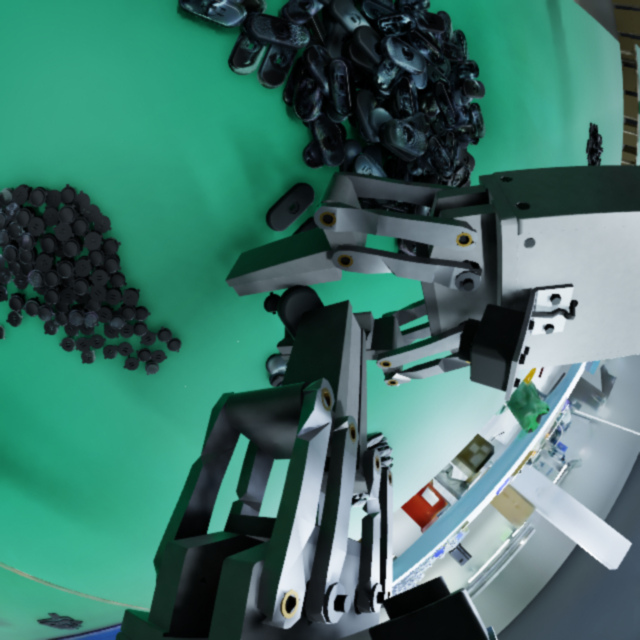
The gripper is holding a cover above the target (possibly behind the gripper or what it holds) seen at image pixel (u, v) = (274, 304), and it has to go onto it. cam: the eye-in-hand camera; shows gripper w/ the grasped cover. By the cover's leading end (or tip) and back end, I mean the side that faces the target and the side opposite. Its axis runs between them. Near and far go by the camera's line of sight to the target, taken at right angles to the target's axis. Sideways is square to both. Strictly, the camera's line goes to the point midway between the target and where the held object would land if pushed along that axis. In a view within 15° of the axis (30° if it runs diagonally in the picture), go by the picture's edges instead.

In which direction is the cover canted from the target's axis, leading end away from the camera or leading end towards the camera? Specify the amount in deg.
5.0 degrees away

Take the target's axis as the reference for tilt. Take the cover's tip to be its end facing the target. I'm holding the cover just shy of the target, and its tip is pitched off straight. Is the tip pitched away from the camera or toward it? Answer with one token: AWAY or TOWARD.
AWAY

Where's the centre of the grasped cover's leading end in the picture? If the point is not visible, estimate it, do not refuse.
(308, 324)

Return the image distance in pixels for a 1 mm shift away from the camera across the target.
1.4

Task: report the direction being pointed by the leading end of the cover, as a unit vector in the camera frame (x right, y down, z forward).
[-0.49, -0.38, 0.78]

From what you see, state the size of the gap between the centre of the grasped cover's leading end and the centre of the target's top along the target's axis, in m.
0.035

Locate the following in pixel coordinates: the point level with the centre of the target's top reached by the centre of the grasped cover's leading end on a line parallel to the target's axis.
(277, 297)

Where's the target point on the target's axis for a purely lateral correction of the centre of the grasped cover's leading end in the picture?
(304, 332)
